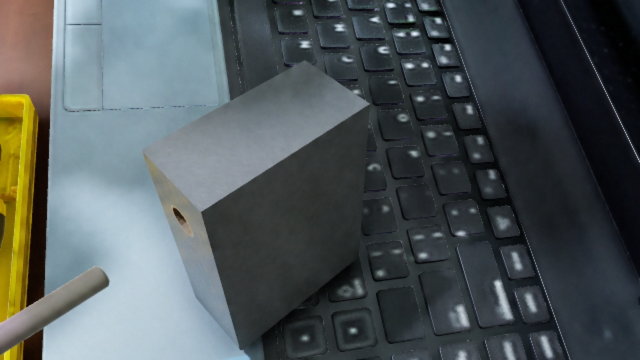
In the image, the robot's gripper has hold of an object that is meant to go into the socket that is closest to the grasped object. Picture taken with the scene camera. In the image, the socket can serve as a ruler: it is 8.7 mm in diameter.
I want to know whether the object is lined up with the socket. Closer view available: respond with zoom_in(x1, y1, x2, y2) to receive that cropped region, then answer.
zoom_in(0, 100, 260, 360)
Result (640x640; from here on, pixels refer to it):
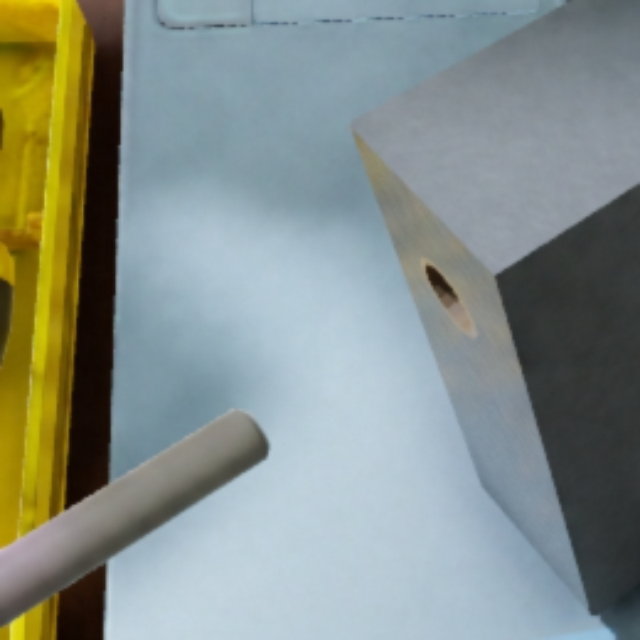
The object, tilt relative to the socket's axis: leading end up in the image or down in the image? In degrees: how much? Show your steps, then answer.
Leading end at (258, 428)
20 mm back along its center line: (76, 542)
If it were straight, that would be at (78, 543)
The difference has a component of 2.5 px up in the image
At about 9.95 px/mm, that's 2.5 / 9.95 = 0.3 mm
Its tail end leans asin(0.3 / 20) = 1° that way, so its leading end points down in the image
So: Down, 1 degree
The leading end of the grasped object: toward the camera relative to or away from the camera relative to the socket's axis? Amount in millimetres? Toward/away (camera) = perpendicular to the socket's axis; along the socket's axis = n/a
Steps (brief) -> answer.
Leading end at (258, 428), socket at (448, 298)
Gap along the axis ≈ 22.8 mm
Pushed straight in, it lands at (439, 312)
Its miss has a component of 15.9 px away from the camera
Scale that way ≈ 1.83 px/mm
Offset = 15.9 / 1.83 = 8.7 mm
So: Away, 8.7 mm
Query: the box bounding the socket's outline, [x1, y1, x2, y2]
[425, 264, 471, 331]
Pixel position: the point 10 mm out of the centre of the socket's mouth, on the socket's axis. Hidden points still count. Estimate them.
(368, 349)
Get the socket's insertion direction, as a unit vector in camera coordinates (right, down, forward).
[0.74, -0.51, 0.44]
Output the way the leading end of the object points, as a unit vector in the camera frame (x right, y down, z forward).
[0.71, -0.48, 0.51]
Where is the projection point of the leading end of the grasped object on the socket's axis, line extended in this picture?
(258, 419)
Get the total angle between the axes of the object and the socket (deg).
5 degrees
